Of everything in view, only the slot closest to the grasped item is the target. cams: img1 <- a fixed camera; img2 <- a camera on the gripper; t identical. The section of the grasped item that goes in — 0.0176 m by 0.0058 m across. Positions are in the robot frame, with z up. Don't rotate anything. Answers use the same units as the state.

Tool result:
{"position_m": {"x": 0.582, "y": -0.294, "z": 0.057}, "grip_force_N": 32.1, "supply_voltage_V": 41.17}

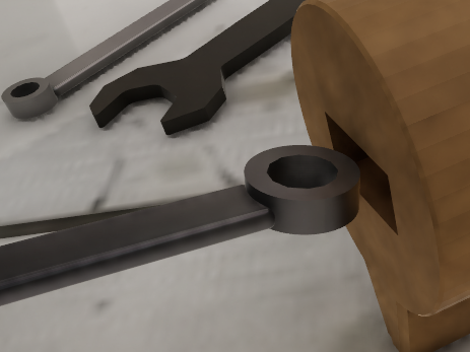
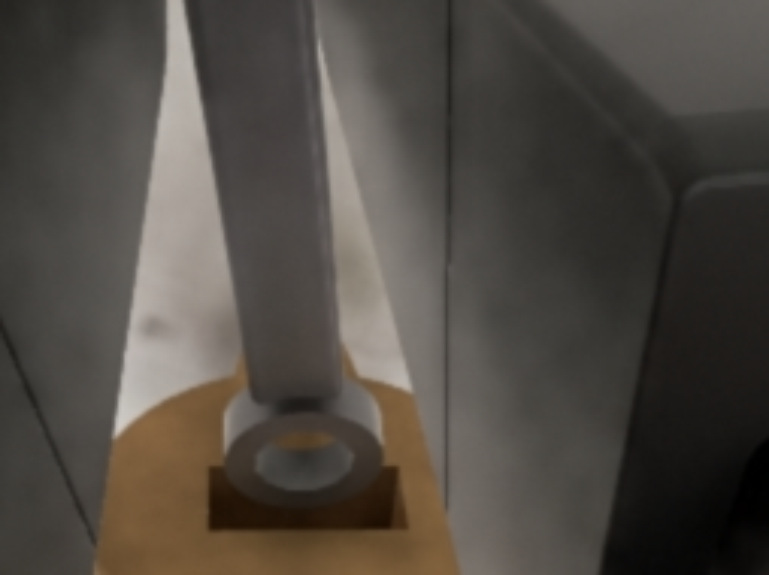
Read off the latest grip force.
32.1 N
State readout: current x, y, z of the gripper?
{"x": 0.582, "y": -0.294, "z": 0.057}
